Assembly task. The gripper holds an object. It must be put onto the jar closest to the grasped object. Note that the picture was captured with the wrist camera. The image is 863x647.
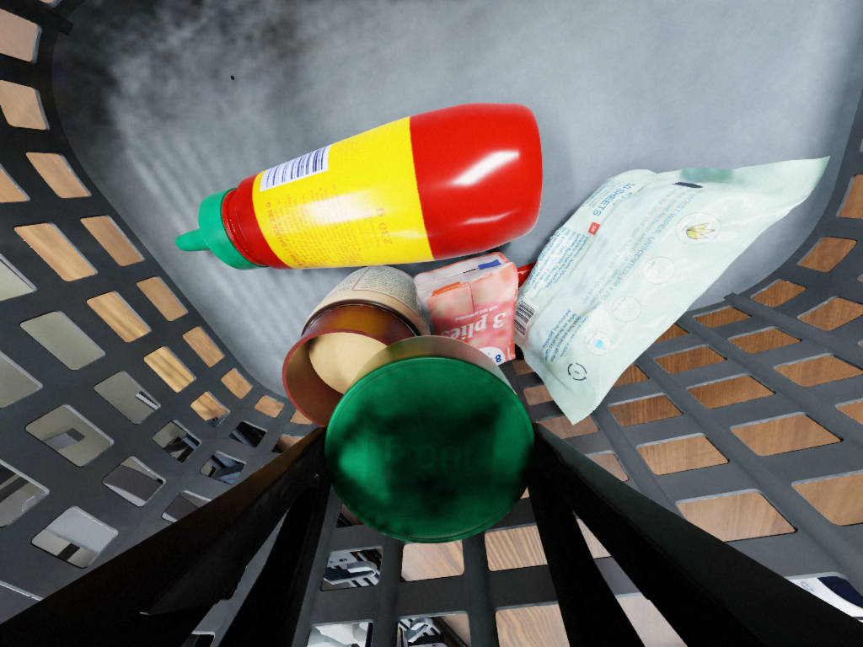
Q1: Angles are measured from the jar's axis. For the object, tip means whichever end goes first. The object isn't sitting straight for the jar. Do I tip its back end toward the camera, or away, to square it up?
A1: Away
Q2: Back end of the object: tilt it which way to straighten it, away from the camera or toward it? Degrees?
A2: Away from the camera, 16°
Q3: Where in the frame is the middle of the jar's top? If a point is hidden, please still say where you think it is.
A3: [351, 388]
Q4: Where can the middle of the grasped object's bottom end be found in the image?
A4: [430, 417]
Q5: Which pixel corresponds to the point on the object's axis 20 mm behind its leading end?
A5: [430, 449]
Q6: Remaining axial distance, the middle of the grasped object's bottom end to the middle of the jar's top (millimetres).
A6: 11.7 mm
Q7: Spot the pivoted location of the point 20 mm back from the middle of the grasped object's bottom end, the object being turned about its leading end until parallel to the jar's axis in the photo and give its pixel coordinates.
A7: [428, 462]
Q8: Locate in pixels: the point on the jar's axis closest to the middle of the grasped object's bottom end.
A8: [343, 408]
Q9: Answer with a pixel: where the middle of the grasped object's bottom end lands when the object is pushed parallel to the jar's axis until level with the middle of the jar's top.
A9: [430, 396]
